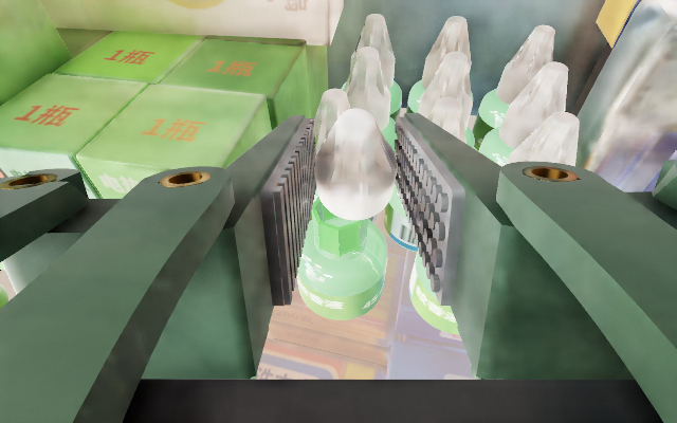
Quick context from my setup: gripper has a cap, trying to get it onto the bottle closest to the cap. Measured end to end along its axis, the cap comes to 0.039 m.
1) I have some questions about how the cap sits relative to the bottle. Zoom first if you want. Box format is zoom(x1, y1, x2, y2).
zoom(230, 30, 460, 260)
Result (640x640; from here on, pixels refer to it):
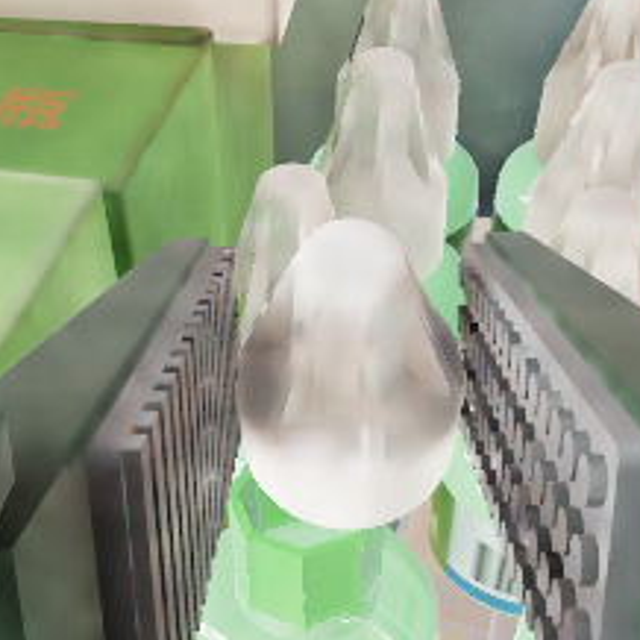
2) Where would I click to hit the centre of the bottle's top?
(306, 495)
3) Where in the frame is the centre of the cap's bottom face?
(348, 428)
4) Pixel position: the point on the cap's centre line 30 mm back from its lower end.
(350, 310)
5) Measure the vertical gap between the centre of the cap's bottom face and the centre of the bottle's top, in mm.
11.9 mm
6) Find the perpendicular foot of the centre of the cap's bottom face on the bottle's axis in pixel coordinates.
(305, 432)
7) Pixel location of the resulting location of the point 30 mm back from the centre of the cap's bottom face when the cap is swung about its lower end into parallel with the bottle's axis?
(354, 223)
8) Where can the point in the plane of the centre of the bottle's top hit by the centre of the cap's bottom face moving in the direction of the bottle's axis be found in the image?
(346, 492)
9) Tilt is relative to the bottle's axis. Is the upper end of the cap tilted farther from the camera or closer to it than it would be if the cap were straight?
closer
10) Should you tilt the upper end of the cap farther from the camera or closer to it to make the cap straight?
farther
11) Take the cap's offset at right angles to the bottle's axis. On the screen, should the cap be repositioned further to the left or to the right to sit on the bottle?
It should be repositioned further to the left.
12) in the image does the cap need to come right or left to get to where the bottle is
left
